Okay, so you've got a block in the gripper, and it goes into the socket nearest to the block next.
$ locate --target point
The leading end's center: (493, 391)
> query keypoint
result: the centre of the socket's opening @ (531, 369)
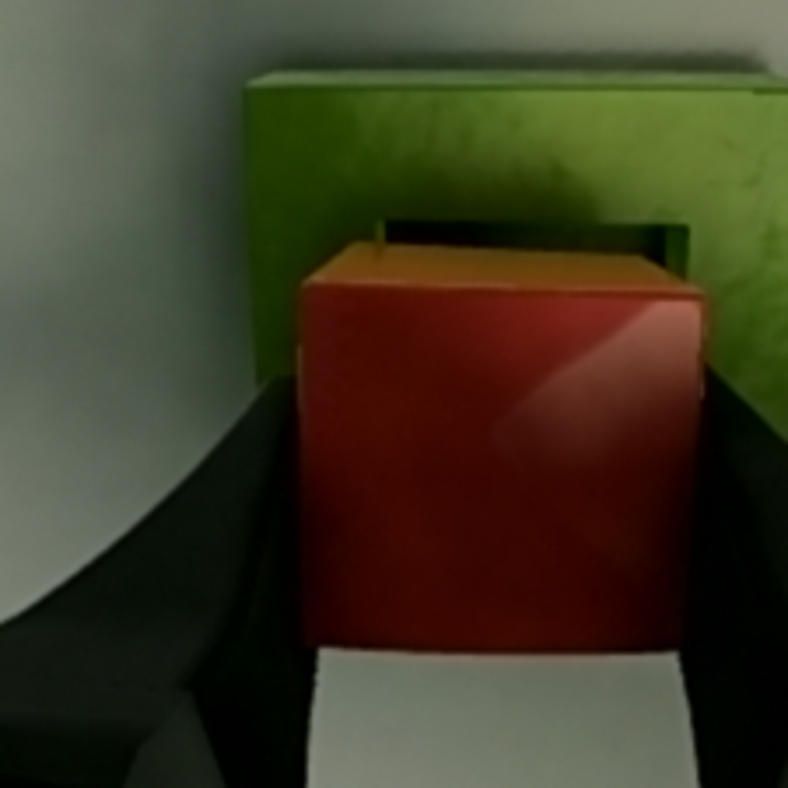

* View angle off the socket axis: 22 deg
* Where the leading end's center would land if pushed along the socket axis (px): (492, 368)
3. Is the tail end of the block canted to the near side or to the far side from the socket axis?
Near side
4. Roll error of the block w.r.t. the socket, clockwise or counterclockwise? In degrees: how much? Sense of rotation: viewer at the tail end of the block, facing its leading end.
2 deg clockwise
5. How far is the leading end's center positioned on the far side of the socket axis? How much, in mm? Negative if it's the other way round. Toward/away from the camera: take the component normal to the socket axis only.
-0.9
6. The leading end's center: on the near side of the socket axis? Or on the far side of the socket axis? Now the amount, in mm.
0.9 mm to the near side
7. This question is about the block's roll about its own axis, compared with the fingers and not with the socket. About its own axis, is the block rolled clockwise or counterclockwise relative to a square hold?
Clockwise
